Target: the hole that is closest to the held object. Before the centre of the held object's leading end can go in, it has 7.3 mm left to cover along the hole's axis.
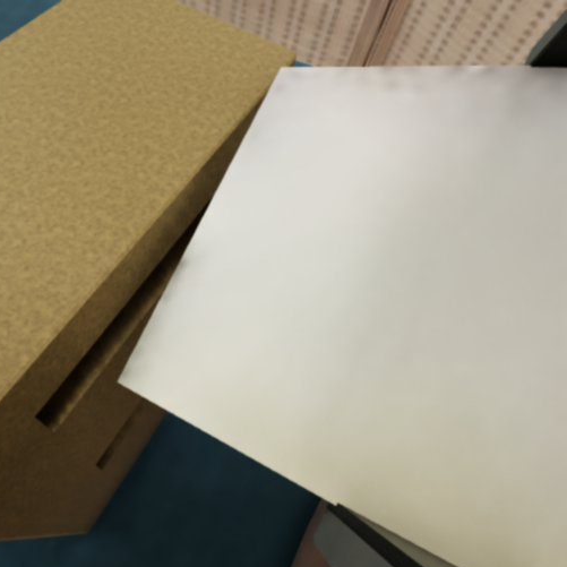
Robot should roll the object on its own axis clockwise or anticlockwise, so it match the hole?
clockwise

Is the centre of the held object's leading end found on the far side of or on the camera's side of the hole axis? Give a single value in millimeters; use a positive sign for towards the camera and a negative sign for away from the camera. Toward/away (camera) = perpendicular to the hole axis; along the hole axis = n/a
2.9

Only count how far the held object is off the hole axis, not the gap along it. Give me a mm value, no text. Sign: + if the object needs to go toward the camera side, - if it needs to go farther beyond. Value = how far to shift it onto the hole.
-2.9

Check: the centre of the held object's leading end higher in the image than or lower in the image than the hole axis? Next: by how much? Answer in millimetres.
Higher, 16.0 mm

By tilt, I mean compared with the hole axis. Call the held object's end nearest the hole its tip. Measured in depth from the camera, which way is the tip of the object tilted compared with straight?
Away from the camera

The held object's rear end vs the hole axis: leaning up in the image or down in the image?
Up

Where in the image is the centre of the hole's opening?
[153, 287]

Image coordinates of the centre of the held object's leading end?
[212, 233]

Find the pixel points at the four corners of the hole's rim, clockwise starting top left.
[235, 167], [228, 205], [54, 432], [34, 417]

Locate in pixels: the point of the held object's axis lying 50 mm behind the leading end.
[491, 302]

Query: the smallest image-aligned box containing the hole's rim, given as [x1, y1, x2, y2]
[34, 167, 235, 432]

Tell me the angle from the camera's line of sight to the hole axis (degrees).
70°

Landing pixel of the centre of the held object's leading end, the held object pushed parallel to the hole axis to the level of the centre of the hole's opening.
[182, 217]

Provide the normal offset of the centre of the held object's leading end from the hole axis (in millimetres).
16.2 mm
